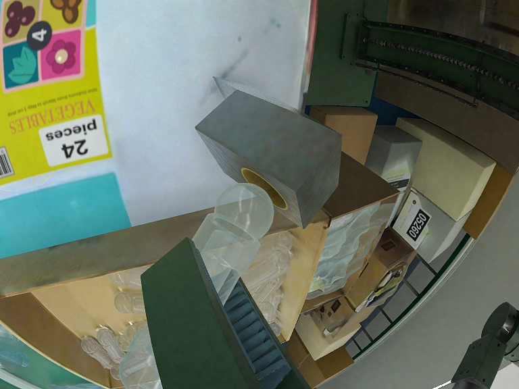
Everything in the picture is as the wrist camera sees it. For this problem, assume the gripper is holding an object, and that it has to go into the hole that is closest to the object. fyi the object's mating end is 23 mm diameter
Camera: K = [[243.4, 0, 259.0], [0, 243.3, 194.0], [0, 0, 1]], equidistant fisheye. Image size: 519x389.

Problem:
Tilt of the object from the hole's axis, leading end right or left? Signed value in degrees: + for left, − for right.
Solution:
11
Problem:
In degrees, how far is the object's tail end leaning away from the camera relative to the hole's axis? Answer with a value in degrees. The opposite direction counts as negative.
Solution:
-10
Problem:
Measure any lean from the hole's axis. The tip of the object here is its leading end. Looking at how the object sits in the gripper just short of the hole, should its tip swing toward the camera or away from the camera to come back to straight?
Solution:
Its tip should swing 10° toward the camera.
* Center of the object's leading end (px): (258, 189)
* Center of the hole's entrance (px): (264, 189)
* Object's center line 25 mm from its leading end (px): (227, 242)
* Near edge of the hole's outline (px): (269, 184)
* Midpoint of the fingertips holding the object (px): (192, 276)
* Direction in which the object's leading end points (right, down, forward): [0.46, -0.80, 0.37]
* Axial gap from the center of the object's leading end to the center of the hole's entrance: 0.22 cm
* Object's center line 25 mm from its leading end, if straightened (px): (216, 235)
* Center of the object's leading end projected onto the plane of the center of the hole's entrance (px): (261, 185)
